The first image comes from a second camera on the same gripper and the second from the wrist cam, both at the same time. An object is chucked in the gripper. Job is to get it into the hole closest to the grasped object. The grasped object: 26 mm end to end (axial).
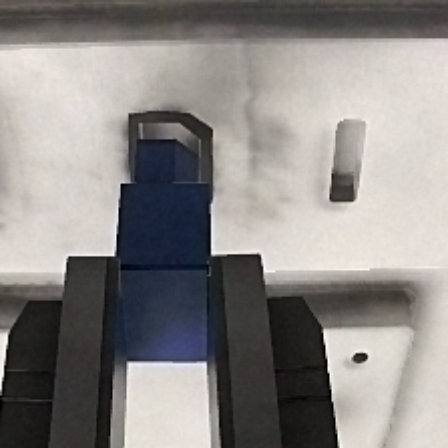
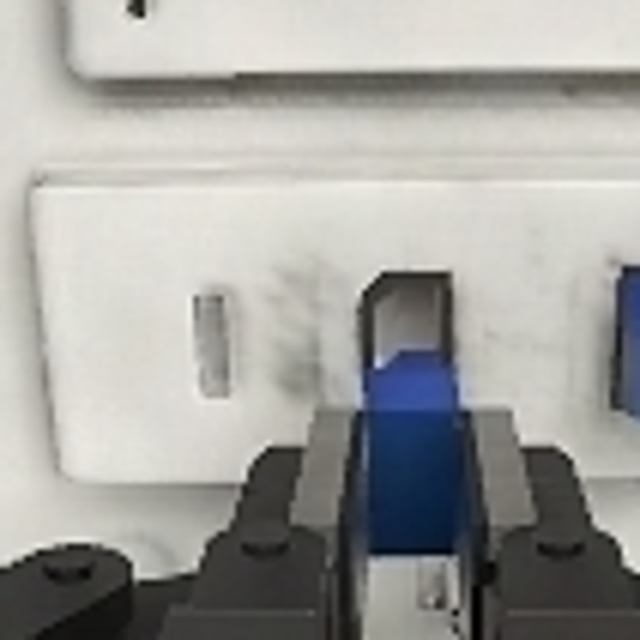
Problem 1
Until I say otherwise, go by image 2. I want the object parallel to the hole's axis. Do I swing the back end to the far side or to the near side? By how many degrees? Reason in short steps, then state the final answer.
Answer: Leading end at [408, 407]
20 mm back along its center line: [412, 468]
If it were straight, that would be at [410, 477]
The difference has a component of 8.6 px to the near side
At about 6.68 px/mm, that's 8.6 / 6.68 = 1.3 mm
Its back end leans asin(1.3 / 20) = 4° that way, so its leading end points to the far side
Answer: Far side, 4°

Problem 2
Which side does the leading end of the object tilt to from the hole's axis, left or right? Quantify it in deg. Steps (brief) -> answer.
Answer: Leading end at [408, 407]
20 mm back along its center line: [412, 468]
If it were straight, that would be at [410, 477]
The difference has a component of 2.2 px right
At about 7.72 px/mm, that's 2.2 / 7.72 = 0.3 mm
Its back end leans asin(0.3 / 20) = 1° that way, so its leading end points left
Answer: Left, 1°

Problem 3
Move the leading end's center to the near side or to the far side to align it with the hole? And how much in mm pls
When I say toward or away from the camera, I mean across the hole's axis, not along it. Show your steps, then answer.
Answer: Image 2: leading end at [408, 407], hole at [406, 344]
Image 1: leading end at [168, 182], hole at [170, 167]
Let g be the gap along the axis, d the offset away from image 2's camera, and s the offset to the right in image 2
s ≈ 0.0 mm
In image 2 it looks 9.0 mm out along the axis: 0.41 g + 0.91 d = 9.0
In image 1 it looks 2.2 mm out along the axis: 0.64 g - 0.77 d + 0.05 s = 2.2
Solving: g = 9.9 mm, d = 5.4 mm
Answer: Near side, 5.4 mm
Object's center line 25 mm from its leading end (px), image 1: [165, 315]
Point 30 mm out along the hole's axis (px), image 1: [169, 307]
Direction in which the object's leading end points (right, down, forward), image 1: [0.08, -0.68, 0.73]
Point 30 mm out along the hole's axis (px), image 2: [409, 440]
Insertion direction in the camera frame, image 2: [0.00, -0.36, 0.93]
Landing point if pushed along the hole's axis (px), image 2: [406, 377]
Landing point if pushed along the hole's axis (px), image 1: [169, 141]

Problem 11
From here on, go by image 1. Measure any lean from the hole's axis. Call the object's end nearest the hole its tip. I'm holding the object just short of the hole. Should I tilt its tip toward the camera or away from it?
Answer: Away from the camera.

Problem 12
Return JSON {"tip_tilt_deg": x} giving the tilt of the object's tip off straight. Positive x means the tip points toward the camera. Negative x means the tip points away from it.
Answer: {"tip_tilt_deg": 4}

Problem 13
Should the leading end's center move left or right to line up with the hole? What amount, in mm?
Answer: Right, 0.3 mm
